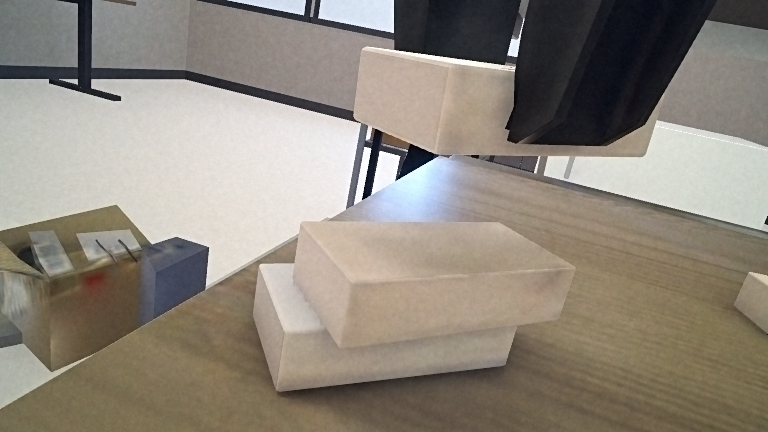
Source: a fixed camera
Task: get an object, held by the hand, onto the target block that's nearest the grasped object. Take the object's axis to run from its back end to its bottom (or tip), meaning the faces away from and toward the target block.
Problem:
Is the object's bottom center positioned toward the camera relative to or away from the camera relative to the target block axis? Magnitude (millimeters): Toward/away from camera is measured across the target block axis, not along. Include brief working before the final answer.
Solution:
Bottom at [503, 139], target block at [442, 244]
Gap along the axis ≈ 26.1 mm
Pushed straight on, it lands at [474, 247]
Its miss has a component of 5.2 px away from the camera
Scale that way ≈ 1.43 px/mm
Offset = 5.2 / 1.43 = 3.6 mm
Answer: 3.6 mm away
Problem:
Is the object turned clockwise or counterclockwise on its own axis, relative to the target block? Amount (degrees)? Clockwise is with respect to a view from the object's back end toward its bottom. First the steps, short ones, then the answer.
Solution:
Across its bottom, its midline runs from [385, 135] to [593, 142]
Matched to the target block, that would run from [383, 134] to [596, 143]
So it's rolled about 2° counterclockwise
Answer: 2° counterclockwise
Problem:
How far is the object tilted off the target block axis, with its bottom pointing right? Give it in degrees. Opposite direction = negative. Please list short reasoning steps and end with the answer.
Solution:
Bottom at [503, 139]
10 mm back along its center line: [513, 93]
If it were straight, that would be at [515, 94]
The difference has a component of 2.1 px left
At about 4.75 px/mm, that's 2.1 / 4.75 = 0.4 mm
Its back end leans asin(0.4 / 10) = 2° that way, so its bottom points right
Answer: +2
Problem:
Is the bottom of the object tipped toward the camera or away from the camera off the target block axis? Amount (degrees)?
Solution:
1° away
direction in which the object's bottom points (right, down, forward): [-0.14, 0.93, 0.33]
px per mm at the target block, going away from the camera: 1.5
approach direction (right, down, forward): [-0.19, 0.93, 0.31]
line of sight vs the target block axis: 70°
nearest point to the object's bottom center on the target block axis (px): [469, 134]
